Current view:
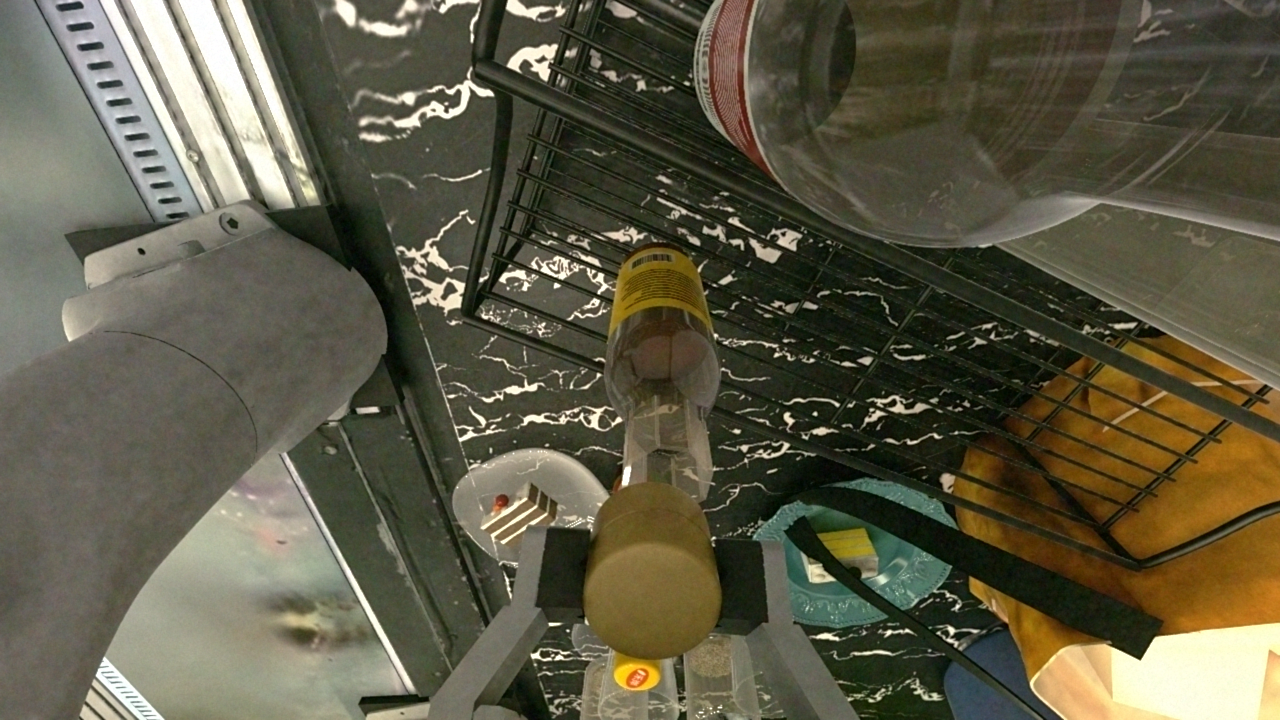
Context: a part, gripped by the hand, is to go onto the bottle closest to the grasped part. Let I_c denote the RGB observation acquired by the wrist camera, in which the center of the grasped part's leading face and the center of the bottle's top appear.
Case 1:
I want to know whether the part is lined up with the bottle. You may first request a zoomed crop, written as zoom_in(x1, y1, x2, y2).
zoom_in(510, 400, 810, 700)
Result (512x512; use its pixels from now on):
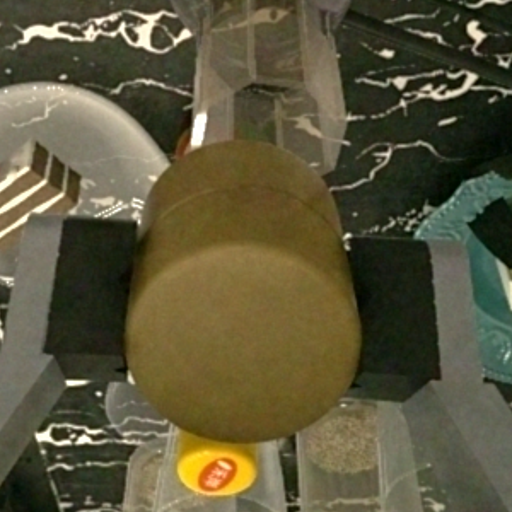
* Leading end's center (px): (239, 227)
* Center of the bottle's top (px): (267, 137)
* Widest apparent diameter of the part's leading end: 198 px
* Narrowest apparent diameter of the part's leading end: 175 px
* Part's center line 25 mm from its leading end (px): (243, 343)
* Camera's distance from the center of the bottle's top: 14.1 cm
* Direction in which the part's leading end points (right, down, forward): [0.00, -0.25, 0.97]
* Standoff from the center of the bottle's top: 8.3 mm
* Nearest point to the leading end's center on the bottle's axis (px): (269, 176)
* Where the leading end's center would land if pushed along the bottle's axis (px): (239, 187)
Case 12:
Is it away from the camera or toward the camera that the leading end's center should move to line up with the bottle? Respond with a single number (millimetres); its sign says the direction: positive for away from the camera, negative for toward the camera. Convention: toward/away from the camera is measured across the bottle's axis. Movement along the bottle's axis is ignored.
-10.0
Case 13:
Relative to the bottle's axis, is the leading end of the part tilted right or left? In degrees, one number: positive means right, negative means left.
-1
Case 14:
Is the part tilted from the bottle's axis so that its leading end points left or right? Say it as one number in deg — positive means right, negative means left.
-1
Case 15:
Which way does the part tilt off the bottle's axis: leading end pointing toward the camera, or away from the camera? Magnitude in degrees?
Away, 14°
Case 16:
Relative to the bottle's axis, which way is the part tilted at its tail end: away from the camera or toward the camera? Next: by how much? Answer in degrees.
Toward, 14°
